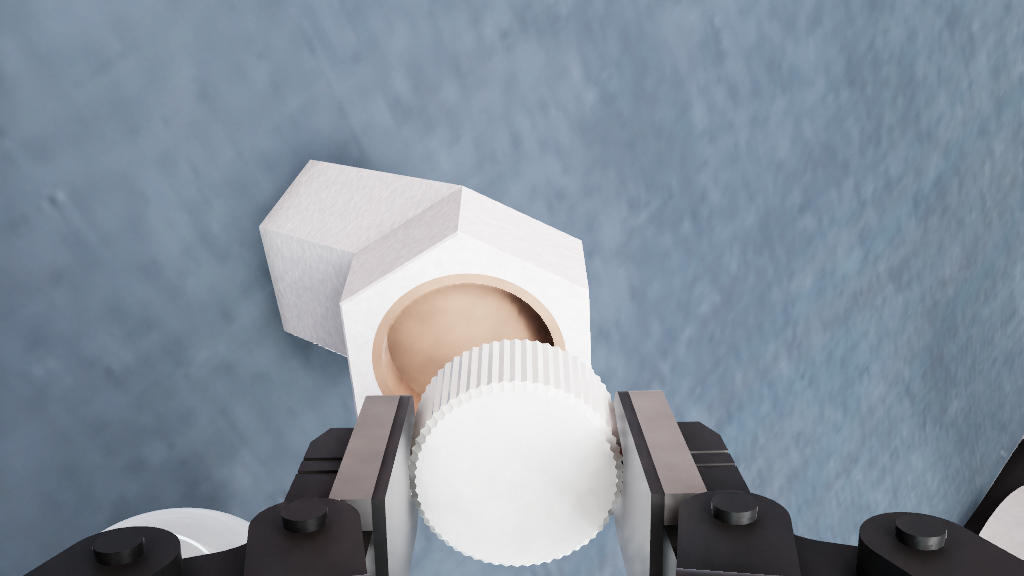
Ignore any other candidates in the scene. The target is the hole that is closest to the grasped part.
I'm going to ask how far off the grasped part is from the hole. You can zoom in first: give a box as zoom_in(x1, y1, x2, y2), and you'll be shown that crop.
zoom_in(270, 0, 800, 530)
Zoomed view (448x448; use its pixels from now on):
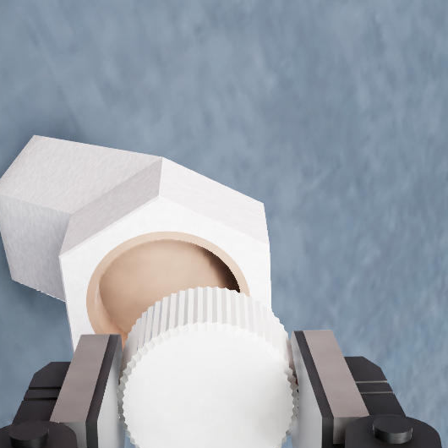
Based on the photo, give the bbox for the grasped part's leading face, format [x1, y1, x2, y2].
[122, 286, 294, 436]
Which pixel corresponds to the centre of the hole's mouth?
(168, 304)
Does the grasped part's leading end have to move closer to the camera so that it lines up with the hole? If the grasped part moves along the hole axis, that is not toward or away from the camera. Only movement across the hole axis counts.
no
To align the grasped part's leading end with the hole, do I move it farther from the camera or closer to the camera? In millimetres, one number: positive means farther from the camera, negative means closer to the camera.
11.4
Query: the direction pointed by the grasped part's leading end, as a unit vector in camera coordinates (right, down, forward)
[0.00, -0.38, 0.93]
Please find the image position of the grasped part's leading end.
(208, 364)
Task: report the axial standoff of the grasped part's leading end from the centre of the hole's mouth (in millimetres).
39.6 mm
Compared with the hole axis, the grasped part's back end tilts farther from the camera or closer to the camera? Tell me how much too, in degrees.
closer, 5°
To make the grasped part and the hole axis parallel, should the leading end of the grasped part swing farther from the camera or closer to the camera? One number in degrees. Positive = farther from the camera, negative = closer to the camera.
-5
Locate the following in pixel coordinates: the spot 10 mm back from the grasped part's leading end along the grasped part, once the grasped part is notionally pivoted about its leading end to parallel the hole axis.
(208, 397)
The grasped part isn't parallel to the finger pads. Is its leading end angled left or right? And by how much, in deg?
right, 1°
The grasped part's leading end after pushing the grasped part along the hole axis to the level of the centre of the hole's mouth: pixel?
(207, 261)
